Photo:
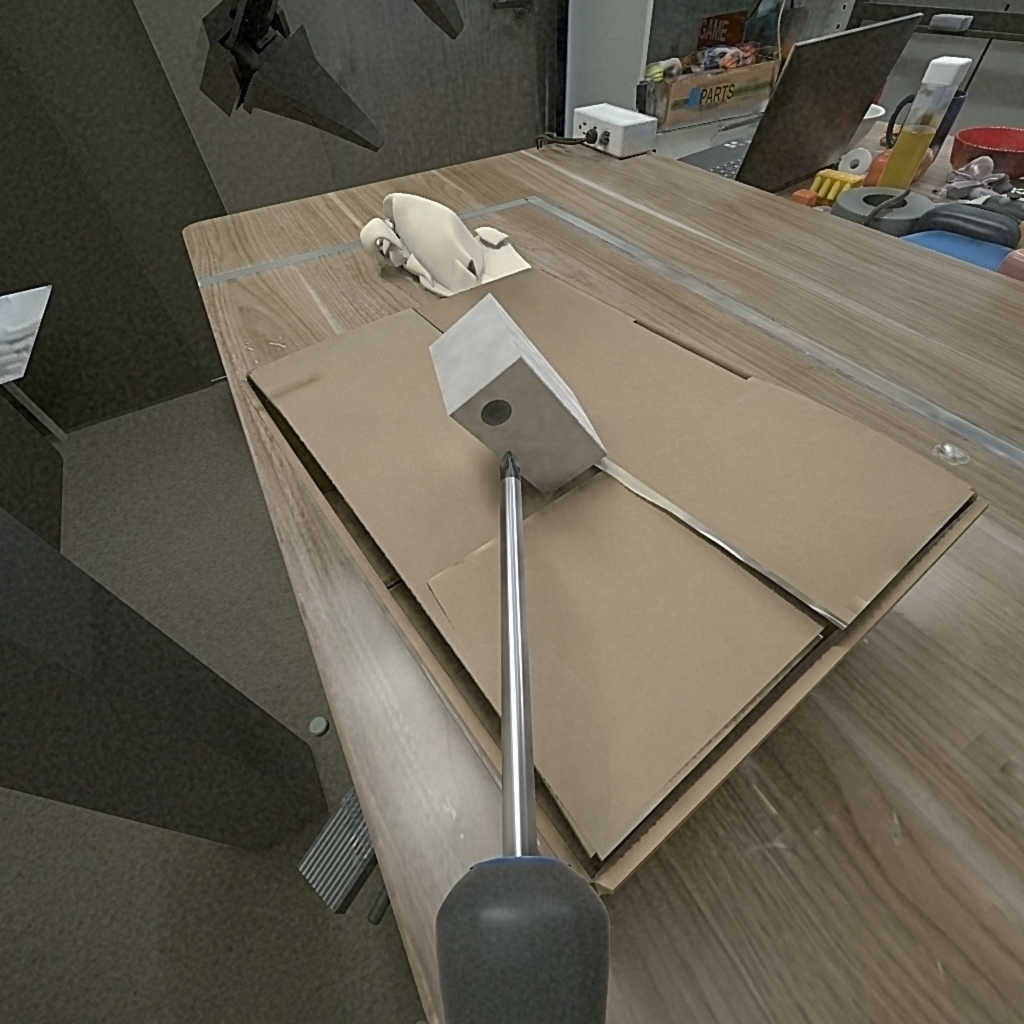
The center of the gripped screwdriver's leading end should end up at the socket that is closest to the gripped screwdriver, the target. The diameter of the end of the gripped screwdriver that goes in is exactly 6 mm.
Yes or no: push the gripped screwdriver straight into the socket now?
No. Swing the gripped screwdriver's back end 13° right and 4° farther from the camera, pivoting on its leading end. Then slide it straight in.

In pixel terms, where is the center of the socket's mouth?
[496, 412]

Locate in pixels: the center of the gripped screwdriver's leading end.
[509, 451]

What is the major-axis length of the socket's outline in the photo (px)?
32 px

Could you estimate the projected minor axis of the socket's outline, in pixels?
25 px

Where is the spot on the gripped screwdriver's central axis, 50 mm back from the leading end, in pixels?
[513, 592]

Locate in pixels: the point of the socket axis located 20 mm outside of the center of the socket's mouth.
[511, 452]

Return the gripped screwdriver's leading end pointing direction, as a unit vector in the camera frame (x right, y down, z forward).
[-0.02, -0.75, 0.66]

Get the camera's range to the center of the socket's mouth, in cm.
16.6 cm

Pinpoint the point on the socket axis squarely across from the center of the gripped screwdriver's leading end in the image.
[511, 452]

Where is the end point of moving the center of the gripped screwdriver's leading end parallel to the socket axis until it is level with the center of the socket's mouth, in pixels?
[494, 412]

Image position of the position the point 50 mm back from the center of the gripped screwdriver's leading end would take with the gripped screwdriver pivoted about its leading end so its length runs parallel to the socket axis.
[561, 588]
